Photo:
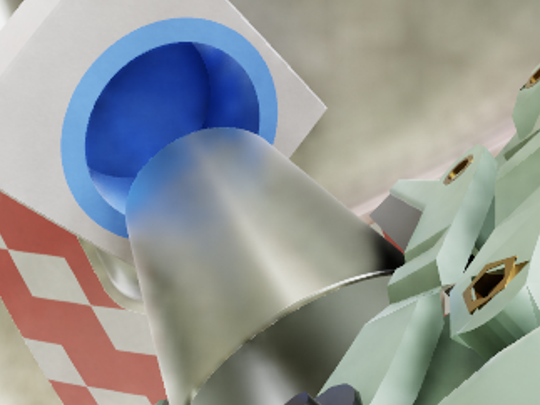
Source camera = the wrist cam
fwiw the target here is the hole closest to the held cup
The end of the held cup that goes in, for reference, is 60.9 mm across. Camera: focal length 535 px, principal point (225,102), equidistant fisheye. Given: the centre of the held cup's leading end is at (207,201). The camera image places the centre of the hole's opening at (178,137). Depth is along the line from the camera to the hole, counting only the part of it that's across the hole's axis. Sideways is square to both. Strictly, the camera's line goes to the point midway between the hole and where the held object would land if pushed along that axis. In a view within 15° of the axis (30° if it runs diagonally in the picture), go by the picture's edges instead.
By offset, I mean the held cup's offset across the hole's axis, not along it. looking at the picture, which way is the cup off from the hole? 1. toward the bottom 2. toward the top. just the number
1
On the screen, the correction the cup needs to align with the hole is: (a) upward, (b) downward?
(a) upward
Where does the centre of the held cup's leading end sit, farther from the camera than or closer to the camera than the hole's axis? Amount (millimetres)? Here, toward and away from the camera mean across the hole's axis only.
16 mm farther
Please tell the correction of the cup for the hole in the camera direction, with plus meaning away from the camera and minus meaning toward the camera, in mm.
-16 mm
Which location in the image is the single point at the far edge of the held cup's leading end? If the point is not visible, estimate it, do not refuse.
(253,239)
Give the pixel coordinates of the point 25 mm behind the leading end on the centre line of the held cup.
(238,250)
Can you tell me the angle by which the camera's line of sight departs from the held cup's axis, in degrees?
41
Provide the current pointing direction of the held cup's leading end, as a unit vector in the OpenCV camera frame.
[-0.37, -0.41, 0.83]
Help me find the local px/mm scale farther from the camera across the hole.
2.6
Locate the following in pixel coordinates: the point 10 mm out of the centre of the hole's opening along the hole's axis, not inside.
(191,148)
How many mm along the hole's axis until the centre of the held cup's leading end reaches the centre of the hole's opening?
14 mm
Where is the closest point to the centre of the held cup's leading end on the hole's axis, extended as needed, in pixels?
(197,152)
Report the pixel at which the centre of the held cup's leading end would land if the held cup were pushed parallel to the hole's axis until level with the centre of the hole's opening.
(188,183)
